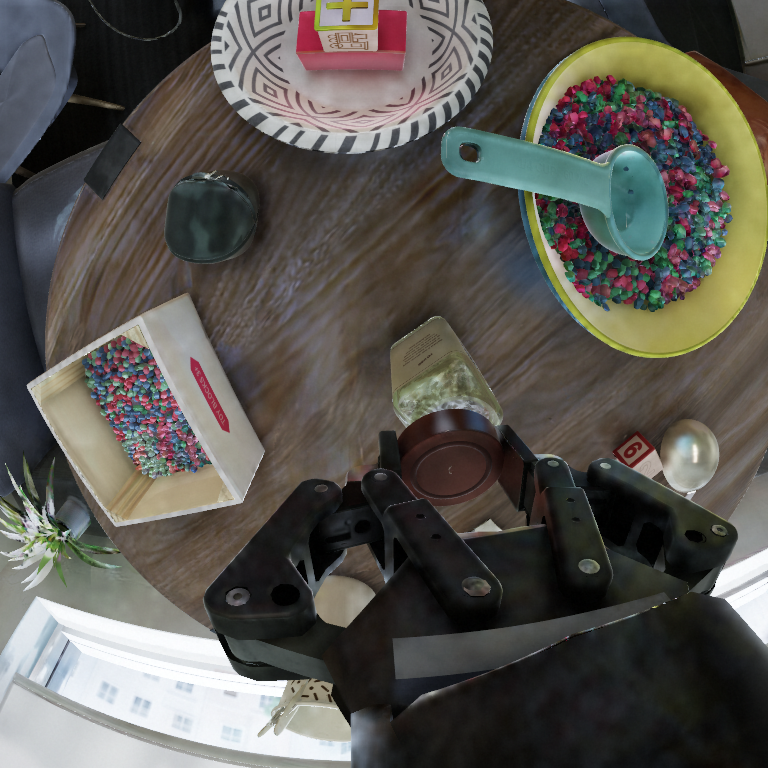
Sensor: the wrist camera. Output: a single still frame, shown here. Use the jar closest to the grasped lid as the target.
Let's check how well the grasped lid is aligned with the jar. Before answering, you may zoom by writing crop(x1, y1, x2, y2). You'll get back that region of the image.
crop(370, 310, 570, 510)
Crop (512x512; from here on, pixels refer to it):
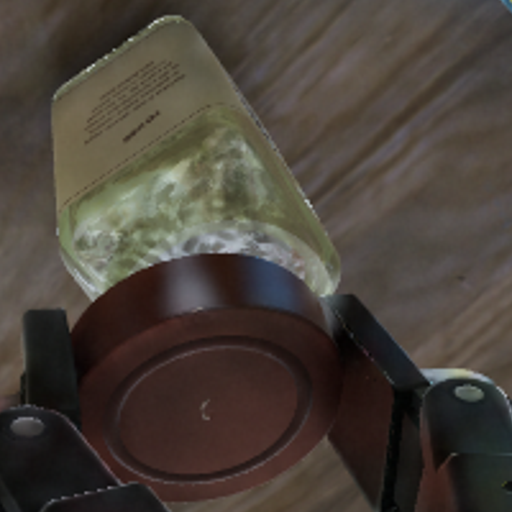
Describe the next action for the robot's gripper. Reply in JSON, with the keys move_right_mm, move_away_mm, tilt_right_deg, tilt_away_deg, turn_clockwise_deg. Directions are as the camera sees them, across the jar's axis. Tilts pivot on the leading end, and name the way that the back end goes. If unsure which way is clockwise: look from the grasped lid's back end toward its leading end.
{"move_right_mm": 6.4, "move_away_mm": -1.4, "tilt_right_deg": 1, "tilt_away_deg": -11, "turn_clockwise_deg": 0}
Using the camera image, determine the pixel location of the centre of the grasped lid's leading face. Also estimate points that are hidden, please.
(195, 360)
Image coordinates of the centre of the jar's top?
(224, 322)
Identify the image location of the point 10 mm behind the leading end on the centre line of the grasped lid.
(206, 404)
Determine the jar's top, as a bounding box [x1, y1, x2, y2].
[111, 219, 334, 414]
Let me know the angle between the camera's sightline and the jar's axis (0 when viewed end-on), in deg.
33.1°
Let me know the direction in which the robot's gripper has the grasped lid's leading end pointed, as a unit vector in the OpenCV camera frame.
[-0.05, -0.57, 0.82]
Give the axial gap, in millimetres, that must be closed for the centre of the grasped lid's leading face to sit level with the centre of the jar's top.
6 mm
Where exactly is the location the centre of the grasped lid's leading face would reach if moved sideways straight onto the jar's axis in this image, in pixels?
(230, 342)
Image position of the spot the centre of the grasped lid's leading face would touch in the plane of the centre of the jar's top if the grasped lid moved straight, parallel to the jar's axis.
(190, 339)
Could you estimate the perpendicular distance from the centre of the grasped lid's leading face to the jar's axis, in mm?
7 mm
